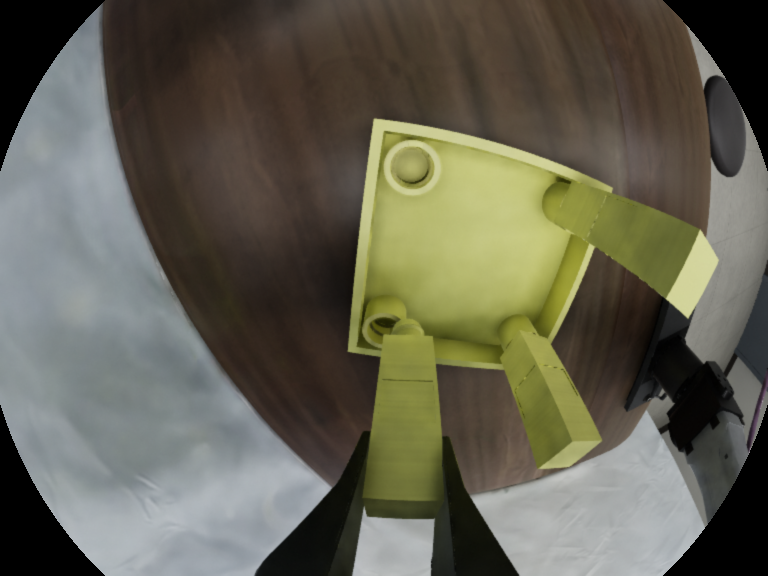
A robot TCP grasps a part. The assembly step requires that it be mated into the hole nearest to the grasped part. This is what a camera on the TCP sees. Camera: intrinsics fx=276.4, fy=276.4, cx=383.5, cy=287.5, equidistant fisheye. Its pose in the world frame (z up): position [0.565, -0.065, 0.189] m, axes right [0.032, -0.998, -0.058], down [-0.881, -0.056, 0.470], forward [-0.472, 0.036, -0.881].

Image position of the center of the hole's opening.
(384, 331)

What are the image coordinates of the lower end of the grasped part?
(407, 330)

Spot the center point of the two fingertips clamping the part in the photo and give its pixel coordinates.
(405, 452)

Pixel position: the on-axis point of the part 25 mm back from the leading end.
(406, 353)

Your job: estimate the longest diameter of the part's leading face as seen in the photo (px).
29

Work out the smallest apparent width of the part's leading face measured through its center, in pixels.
23

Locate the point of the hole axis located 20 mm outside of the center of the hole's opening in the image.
(382, 349)

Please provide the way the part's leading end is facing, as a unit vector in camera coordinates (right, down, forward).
[0.08, -0.47, 0.88]

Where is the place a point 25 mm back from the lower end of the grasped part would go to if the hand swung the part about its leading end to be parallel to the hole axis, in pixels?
(407, 353)

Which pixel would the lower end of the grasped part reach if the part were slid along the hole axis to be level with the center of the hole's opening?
(407, 329)

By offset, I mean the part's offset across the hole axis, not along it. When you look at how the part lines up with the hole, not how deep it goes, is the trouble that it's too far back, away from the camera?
No

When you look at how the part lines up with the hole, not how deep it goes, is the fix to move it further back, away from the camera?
Yes

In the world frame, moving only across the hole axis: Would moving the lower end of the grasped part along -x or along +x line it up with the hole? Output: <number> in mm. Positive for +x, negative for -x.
-3.0

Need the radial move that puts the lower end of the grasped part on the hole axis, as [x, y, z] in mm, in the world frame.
[-3.0, 16.2, 0.0]

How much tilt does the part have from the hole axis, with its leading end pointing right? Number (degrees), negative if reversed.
+1

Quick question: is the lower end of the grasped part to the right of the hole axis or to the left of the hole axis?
Right

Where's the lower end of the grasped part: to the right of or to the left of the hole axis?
Right

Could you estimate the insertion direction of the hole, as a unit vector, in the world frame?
[0.00, 0.00, -1.00]

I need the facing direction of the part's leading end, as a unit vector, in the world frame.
[0.00, -0.02, -1.00]
